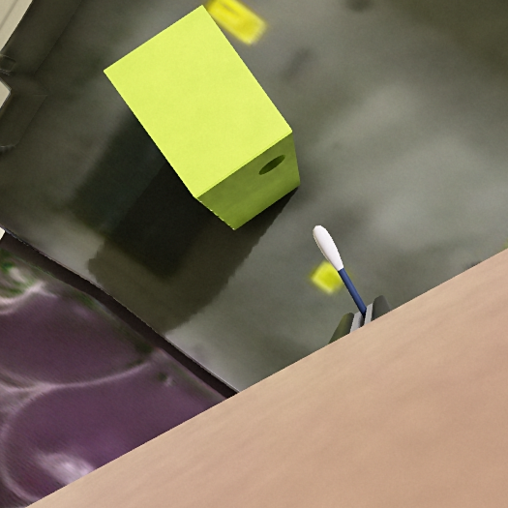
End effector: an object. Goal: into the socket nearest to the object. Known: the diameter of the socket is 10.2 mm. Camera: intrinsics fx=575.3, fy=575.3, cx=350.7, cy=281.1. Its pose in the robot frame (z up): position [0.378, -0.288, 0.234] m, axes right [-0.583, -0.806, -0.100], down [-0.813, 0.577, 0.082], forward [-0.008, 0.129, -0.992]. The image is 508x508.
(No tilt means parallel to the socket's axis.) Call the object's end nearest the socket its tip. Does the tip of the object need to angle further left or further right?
Further left
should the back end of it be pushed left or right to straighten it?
right
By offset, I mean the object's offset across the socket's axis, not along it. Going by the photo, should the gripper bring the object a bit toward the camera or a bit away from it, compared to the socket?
A bit away from the camera, 2 mm.
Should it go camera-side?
No.
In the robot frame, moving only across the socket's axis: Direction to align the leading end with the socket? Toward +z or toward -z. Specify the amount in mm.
-z, 2 mm
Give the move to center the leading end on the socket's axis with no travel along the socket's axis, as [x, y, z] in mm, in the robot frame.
[0.0, 0.2, -2.4]
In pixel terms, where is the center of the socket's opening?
(272, 164)
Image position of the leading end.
(315, 226)
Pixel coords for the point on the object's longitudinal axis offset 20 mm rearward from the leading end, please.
(348, 283)
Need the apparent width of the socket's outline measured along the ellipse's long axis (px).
33 px
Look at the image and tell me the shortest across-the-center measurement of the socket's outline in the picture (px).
8 px
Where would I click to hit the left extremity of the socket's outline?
(258, 174)
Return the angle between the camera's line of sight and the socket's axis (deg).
77°
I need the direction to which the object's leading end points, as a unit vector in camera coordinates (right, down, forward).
[-0.49, -0.87, -0.11]
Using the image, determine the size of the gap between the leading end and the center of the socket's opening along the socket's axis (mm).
23 mm
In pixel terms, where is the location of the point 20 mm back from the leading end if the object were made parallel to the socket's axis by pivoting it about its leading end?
(354, 279)
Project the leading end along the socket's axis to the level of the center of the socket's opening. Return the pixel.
(270, 163)
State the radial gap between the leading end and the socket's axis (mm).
2 mm
